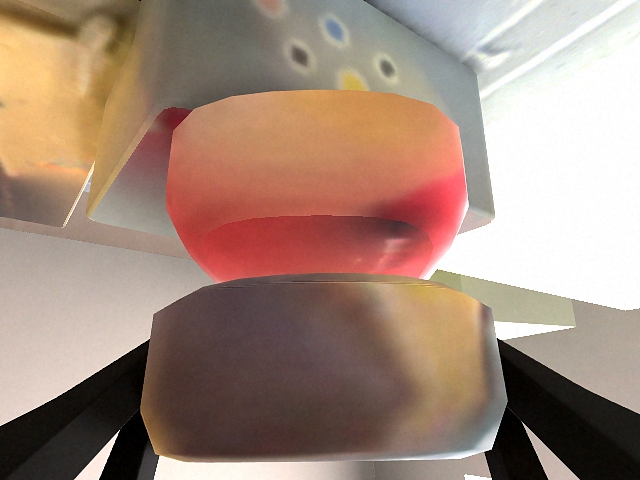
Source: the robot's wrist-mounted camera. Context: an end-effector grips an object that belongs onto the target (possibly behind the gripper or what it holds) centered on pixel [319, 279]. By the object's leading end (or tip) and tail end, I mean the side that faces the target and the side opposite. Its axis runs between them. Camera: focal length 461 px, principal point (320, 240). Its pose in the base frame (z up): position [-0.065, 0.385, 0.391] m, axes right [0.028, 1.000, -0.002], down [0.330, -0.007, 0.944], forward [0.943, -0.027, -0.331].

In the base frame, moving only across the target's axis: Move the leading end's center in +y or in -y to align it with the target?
-y

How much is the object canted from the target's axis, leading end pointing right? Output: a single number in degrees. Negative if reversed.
-1

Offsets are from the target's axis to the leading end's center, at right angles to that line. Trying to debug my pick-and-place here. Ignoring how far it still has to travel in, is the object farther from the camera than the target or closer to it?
Closer

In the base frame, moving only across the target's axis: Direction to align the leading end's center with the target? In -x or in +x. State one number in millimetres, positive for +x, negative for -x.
+29.6

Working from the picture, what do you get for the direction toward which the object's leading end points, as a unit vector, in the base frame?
[0.10, -0.02, -1.00]

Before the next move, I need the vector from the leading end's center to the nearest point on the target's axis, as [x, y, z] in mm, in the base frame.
[29.6, -0.9, 0.0]

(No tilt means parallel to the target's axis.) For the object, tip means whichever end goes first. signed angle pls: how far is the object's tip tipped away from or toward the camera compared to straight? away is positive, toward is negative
+6°

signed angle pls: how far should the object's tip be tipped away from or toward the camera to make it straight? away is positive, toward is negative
-6°

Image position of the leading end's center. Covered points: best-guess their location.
(319, 346)

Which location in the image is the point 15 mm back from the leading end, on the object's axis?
(320, 402)

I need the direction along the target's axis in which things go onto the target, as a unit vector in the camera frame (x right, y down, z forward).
[0.00, -0.94, 0.33]

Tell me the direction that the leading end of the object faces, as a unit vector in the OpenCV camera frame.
[-0.01, -0.91, 0.42]

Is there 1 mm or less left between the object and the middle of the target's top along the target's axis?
no

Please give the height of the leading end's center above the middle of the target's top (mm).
27.0

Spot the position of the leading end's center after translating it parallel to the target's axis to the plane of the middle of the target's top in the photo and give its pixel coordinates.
(320, 255)

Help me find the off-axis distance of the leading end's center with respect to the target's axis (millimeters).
29.6
